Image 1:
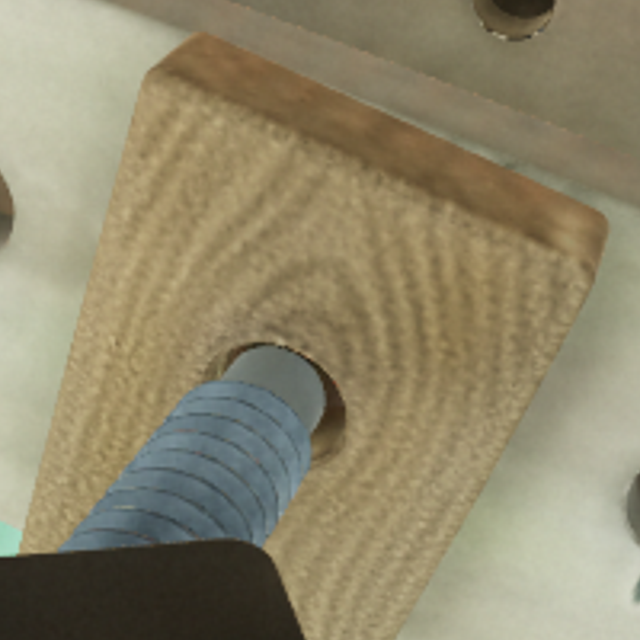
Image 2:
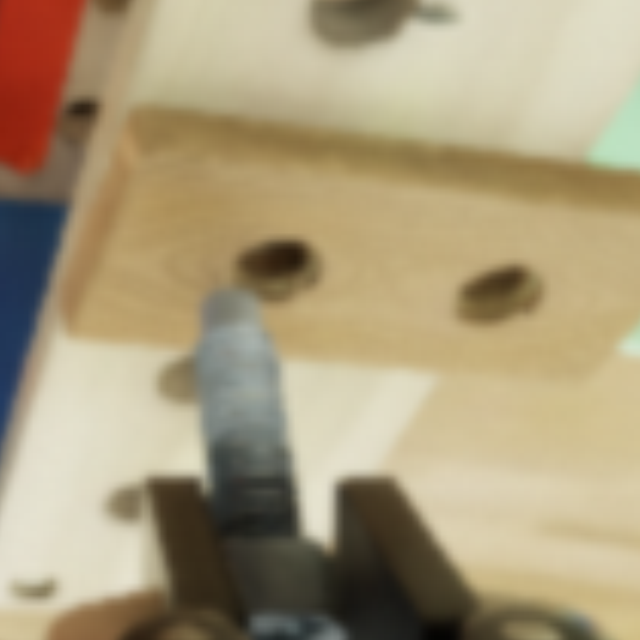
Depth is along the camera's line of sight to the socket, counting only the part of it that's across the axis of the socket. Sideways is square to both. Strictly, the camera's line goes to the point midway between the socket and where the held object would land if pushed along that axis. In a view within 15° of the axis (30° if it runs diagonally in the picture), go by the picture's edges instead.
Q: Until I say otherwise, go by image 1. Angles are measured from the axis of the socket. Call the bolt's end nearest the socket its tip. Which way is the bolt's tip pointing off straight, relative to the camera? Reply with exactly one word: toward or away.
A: away
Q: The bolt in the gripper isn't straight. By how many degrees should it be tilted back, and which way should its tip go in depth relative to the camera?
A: 3°, tip toward the camera
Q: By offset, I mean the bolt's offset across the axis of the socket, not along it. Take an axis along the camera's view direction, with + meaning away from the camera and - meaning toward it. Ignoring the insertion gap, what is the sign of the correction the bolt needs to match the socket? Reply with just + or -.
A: +
